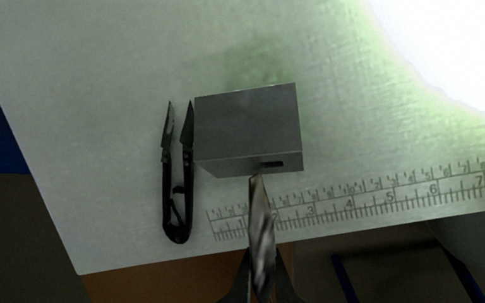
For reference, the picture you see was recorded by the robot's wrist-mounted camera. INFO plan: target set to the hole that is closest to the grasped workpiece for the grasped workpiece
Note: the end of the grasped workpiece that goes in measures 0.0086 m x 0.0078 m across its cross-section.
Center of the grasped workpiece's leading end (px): (257, 171)
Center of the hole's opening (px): (271, 164)
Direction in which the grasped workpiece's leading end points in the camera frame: [-0.04, -1.00, 0.08]
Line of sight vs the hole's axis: 74 degrees
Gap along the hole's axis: 1.1 mm
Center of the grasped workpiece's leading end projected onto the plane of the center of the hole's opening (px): (257, 169)
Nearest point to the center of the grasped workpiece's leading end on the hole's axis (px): (271, 166)

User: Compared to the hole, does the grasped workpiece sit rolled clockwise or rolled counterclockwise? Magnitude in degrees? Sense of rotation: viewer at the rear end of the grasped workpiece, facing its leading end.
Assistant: 17 degrees clockwise

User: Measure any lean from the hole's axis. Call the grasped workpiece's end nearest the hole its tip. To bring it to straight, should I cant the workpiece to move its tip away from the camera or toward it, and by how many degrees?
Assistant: Tip away from the camera, 14°

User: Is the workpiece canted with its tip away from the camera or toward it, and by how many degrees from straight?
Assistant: Tip toward the camera, 14°

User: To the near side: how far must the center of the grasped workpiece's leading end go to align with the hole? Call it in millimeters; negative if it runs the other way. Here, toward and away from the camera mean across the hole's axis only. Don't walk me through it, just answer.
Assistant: +7.1

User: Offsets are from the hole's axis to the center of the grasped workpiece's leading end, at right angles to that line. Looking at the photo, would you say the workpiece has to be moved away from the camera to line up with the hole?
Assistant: No

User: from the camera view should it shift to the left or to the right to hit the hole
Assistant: to the right

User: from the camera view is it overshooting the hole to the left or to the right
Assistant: to the left

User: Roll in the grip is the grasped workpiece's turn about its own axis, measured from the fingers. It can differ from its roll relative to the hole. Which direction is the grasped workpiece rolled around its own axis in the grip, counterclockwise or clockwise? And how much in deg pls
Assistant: 9 degrees clockwise
